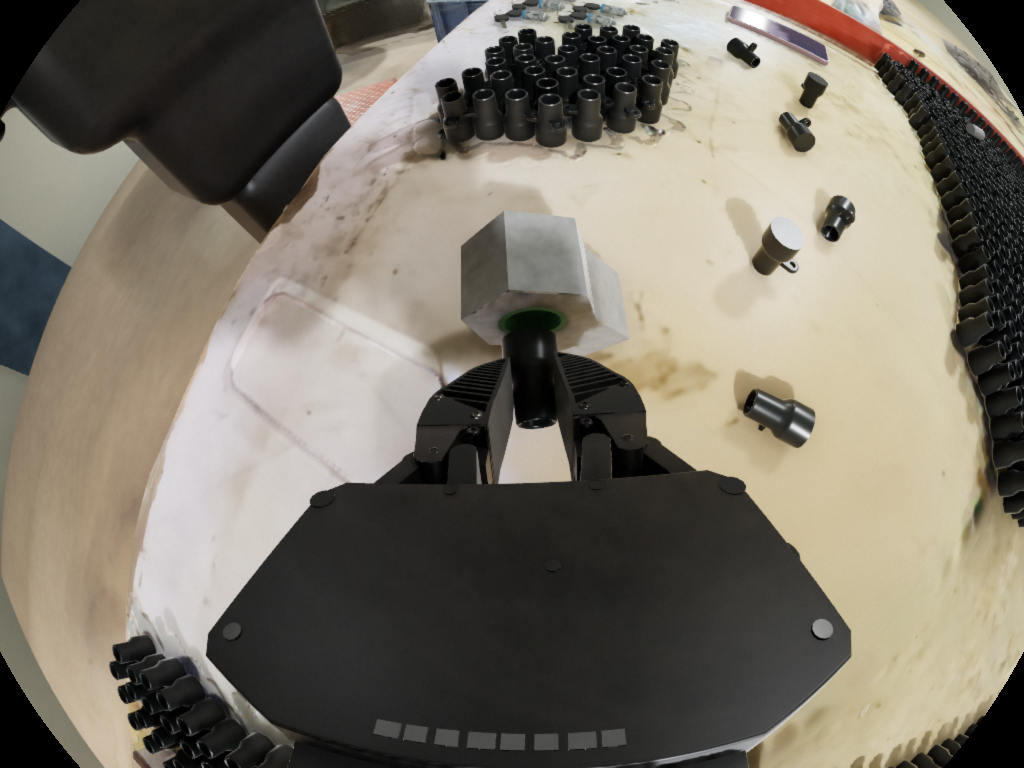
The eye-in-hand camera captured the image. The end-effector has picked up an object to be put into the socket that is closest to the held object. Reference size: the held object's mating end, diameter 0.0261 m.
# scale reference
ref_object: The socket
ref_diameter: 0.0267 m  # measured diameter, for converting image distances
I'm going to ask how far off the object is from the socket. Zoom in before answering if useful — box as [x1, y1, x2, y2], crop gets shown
[410, 270, 610, 470]
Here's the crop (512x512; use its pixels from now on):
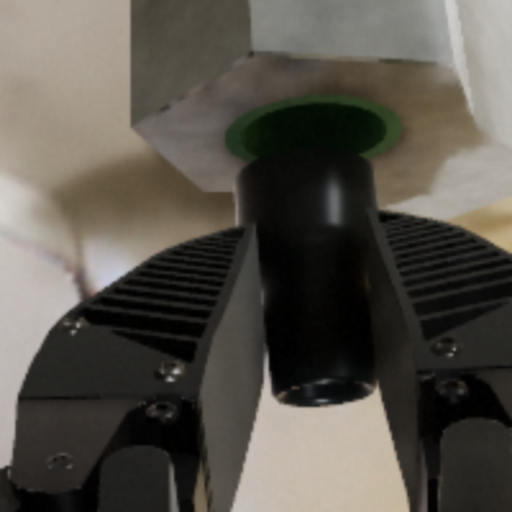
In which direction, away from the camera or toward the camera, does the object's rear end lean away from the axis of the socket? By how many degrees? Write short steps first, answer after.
If it were straight, the object would be seen about 68° from end-on
It's seen about 64° from end-on
Its rear end leans 68 - 64 = 4° toward the camera, so its leading end points away from the camera
Answer: toward, 4 degrees
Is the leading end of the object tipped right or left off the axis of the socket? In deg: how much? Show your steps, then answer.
Leading end at (304, 180)
30 mm back along its center line: (319, 333)
If it were straight, that would be at (315, 336)
The difference has a component of 4.2 px right
At about 5.65 px/mm, that's 4.2 / 5.65 = 0.7 mm
Its rear end leans asin(0.7 / 30) = 1° that way, so its leading end points left
Answer: left, 1 degree
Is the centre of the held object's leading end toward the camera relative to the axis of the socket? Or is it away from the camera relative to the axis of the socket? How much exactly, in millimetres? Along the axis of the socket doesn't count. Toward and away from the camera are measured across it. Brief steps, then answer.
Leading end at (304, 180), socket at (313, 135)
Gap along the axis ≈ 6.3 mm
Pushed straight in, it lands at (302, 149)
Its miss has a component of 12.9 px away from the camera
Scale that way ≈ 2.2 px/mm
Offset = 12.9 / 2.2 = 5.9 mm
Answer: away, 5.9 mm
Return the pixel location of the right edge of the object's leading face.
(374, 173)
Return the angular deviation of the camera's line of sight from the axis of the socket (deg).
65 degrees
